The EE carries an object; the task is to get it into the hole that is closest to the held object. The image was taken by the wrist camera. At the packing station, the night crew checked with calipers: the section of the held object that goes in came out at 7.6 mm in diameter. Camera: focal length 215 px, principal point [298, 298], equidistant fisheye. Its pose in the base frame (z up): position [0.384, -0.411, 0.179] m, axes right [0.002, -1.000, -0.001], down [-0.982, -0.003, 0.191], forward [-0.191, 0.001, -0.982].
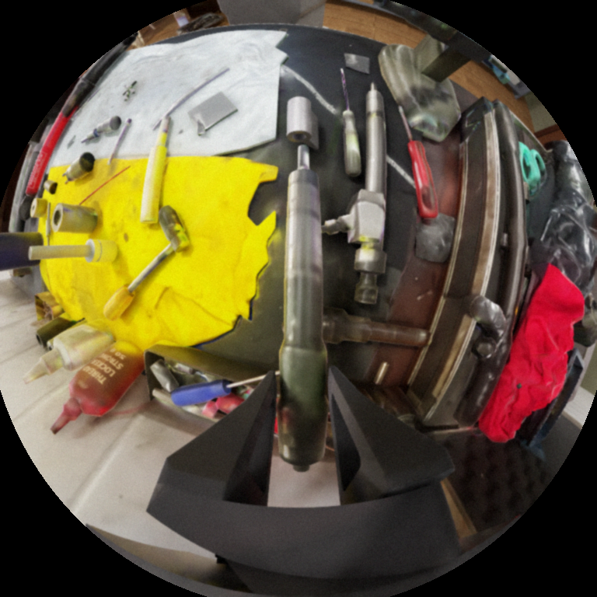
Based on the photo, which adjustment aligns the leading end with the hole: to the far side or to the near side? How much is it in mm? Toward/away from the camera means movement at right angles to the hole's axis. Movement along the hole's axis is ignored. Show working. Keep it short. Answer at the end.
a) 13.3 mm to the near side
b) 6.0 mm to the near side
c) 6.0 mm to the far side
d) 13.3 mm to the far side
Leading end at [303, 147], hole at [299, 136]
Gap along the axis ≈ 17.7 mm
Pushed straight in, it lands at [303, 128]
Its miss has a component of 8.8 px to the near side
Scale that way ≈ 0.66 px/mm
Offset = 8.8 / 0.66 = 13.3 mm
Final answer: d

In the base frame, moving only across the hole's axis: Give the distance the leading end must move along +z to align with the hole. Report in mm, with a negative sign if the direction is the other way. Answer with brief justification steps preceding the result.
Move right ≈ -3.1 mm, along [0.00, -1.00, 0.01]
Move to the far side ≈ 13.2 mm, along [0.00, -0.01, -1.00]
z: -3.1 × 0.01 + 13.2 × -1.0 = -13.2 mm
Final answer: -13.2

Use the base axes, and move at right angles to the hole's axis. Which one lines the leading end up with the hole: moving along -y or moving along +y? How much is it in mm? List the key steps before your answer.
Move right ≈ -3.1 mm, along [0.00, -1.00, 0.01]
Move to the far side ≈ 13.2 mm, along [0.00, -0.01, -1.00]
y: -3.1 × -1.0 + 13.2 × -0.01 = 3.0 mm
Final answer: +y, 3.0 mm

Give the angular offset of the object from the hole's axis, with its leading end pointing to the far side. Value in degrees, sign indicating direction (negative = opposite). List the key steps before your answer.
If it were straight, the object would be seen about 61° from end-on
It's seen about 45° from end-on
Its back end leans 61 - 45 = 16° to the near side, so its leading end points to the far side
Final answer: 16

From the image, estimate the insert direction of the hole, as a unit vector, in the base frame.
[1.00, 0.00, 0.00]

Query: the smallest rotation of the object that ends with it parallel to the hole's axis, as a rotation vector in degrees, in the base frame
[0, -16, 0]

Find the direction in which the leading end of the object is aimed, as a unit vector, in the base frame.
[0.96, 0.00, -0.27]
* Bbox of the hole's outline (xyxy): [292, 133, 305, 140]
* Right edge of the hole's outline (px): [306, 136]
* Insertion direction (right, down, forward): [0.00, -0.98, -0.19]
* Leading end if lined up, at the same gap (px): [299, 155]
